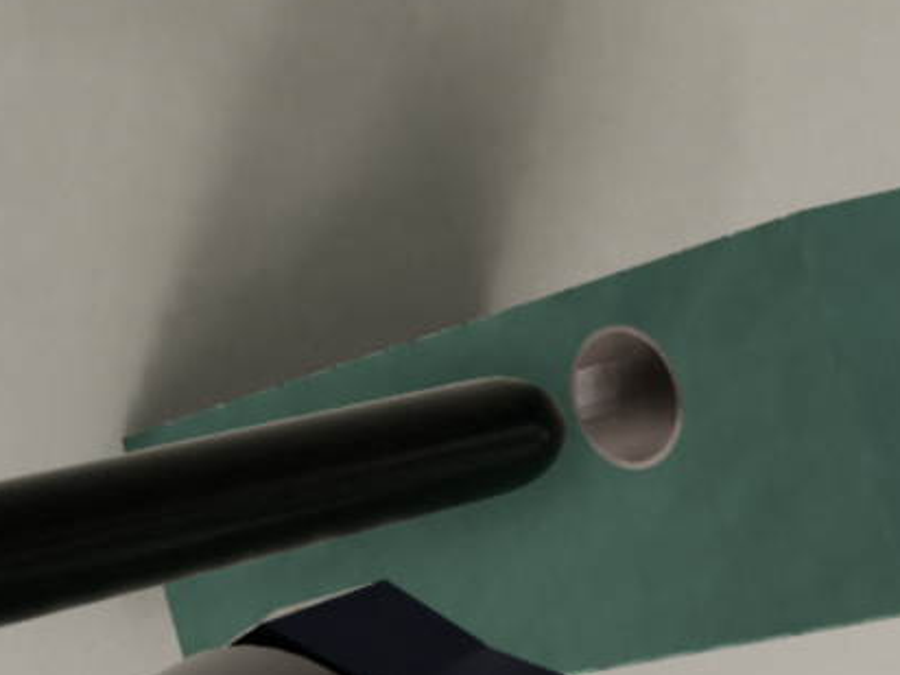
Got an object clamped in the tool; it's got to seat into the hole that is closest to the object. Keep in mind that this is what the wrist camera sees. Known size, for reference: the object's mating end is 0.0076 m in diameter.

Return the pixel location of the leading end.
[549, 422]
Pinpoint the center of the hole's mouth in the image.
[625, 397]
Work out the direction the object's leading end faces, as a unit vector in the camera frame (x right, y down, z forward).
[0.65, -0.15, 0.74]
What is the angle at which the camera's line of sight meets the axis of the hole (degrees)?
42°
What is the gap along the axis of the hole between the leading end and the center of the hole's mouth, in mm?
5.4 mm
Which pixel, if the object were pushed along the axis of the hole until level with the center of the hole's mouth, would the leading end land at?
[603, 407]
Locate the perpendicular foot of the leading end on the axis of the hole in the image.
[571, 412]
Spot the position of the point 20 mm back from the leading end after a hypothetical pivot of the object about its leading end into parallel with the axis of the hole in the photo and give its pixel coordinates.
[328, 485]
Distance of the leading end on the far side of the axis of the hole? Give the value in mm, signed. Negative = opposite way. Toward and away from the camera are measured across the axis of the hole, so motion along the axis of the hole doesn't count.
2.1
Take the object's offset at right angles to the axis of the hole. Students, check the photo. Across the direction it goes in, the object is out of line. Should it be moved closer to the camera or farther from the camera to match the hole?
Closer
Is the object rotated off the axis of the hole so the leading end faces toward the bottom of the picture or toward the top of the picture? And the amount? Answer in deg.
Down, 2°
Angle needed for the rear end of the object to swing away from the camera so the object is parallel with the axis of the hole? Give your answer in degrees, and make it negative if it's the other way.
7
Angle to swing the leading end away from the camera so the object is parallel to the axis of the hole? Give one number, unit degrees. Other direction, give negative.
-7
